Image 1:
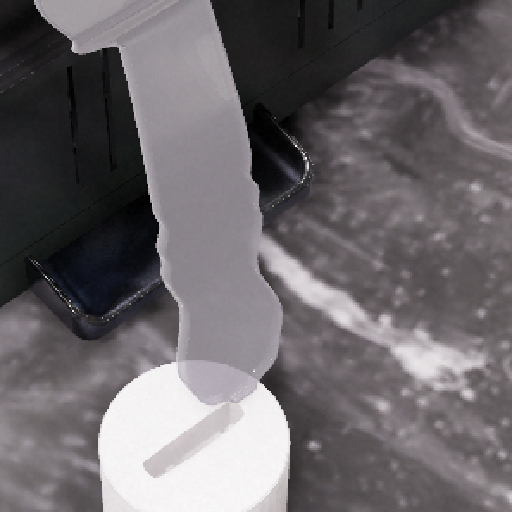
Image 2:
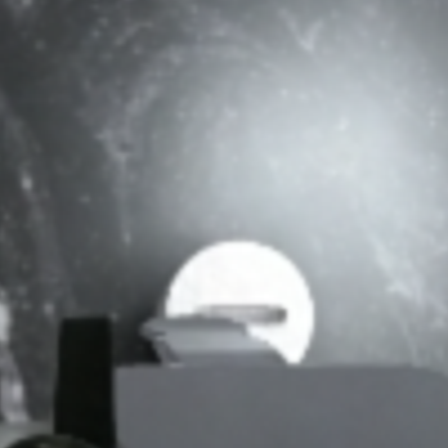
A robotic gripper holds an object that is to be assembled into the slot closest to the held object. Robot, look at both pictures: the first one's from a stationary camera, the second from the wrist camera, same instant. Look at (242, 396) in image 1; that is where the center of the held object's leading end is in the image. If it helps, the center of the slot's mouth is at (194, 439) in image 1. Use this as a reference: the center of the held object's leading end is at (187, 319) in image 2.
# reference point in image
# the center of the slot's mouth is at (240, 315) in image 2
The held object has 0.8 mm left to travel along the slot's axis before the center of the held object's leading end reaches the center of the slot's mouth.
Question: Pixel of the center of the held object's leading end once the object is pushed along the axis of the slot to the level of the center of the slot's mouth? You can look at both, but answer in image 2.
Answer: (187, 320)
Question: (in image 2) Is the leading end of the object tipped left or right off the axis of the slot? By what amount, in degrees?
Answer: 1° right
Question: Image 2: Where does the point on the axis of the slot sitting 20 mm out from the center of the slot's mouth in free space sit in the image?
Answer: (253, 305)
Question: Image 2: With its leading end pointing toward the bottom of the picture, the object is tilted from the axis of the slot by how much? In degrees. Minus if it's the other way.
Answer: -12
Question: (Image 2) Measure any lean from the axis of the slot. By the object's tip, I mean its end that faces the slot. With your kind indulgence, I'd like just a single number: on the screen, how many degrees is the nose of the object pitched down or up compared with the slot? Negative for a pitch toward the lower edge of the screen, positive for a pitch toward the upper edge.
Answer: +12°
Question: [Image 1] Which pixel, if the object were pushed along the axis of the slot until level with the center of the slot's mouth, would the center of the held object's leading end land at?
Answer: (242, 398)
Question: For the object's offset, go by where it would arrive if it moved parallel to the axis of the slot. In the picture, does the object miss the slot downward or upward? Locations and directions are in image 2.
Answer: It misses downward in the picture.
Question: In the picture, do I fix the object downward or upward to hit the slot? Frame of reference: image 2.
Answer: Fix it upward in the picture.
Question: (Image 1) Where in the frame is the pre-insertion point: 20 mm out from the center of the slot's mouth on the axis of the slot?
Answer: (194, 391)
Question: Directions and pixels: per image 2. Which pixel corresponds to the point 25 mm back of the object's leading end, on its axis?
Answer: (198, 329)
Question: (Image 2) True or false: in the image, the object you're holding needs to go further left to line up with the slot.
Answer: False
